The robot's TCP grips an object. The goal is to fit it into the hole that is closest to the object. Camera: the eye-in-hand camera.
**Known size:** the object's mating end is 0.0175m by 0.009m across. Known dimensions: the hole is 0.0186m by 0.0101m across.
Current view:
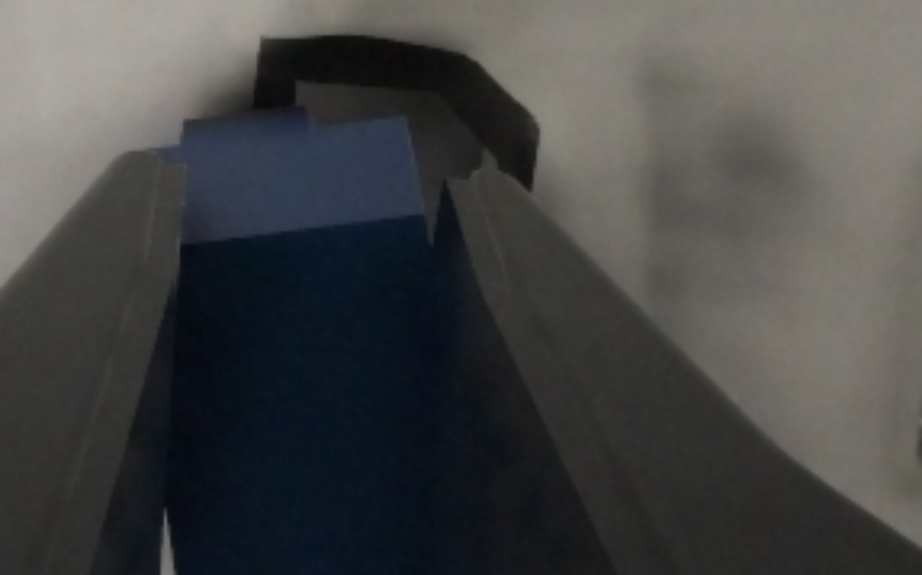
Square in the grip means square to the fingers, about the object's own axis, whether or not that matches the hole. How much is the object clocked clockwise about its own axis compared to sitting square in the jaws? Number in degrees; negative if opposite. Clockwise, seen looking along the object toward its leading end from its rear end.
-11.4
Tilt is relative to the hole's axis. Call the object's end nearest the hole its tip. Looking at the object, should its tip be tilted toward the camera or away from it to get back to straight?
toward
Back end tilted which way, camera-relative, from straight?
Toward the camera.
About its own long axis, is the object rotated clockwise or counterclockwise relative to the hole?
counterclockwise
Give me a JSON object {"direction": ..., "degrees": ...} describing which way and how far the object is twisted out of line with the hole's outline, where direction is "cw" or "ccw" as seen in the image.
{"direction": "ccw", "degrees": 12.0}
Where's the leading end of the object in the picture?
[301, 285]
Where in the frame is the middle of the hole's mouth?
[384, 272]
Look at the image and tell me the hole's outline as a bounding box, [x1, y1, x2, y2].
[270, 80, 496, 454]
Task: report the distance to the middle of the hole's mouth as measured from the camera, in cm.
14.2 cm
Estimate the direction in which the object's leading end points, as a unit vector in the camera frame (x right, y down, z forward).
[0.03, -0.17, 0.99]
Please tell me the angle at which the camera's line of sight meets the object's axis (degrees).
18.1°
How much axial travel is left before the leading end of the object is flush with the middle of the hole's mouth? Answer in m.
0.002 m
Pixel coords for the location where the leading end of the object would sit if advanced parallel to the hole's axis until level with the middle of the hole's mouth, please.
[301, 271]
